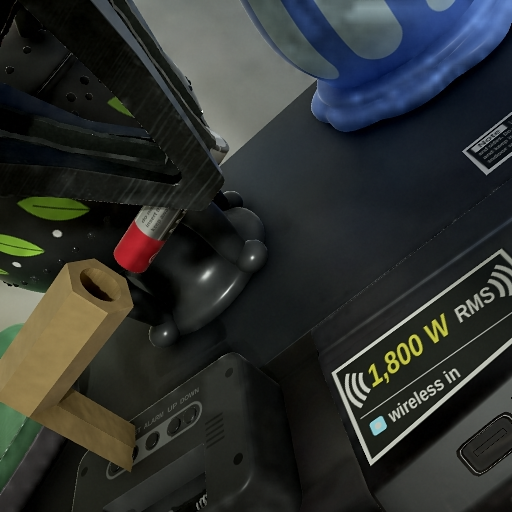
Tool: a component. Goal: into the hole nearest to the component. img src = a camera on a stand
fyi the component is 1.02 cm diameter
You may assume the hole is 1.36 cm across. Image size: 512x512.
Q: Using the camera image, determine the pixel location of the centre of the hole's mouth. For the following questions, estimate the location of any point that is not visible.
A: x=100, y=284

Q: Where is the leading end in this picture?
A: x=127, y=264

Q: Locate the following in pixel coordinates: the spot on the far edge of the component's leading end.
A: x=132, y=256

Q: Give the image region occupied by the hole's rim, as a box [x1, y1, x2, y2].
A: [79, 268, 121, 301]

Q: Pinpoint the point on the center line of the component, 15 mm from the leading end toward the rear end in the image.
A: x=154, y=224

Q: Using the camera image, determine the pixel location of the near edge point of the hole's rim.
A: x=92, y=295

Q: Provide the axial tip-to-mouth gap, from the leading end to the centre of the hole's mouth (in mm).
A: 16.3

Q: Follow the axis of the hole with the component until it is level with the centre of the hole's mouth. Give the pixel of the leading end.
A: x=98, y=302

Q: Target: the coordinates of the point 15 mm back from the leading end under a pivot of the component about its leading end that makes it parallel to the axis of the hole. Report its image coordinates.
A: x=156, y=225

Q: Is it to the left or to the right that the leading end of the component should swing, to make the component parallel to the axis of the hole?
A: Left

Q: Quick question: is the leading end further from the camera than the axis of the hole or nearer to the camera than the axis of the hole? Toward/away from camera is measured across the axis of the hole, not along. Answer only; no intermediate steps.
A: Nearer

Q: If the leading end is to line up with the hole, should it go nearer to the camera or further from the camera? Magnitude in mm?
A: 8.1 mm further
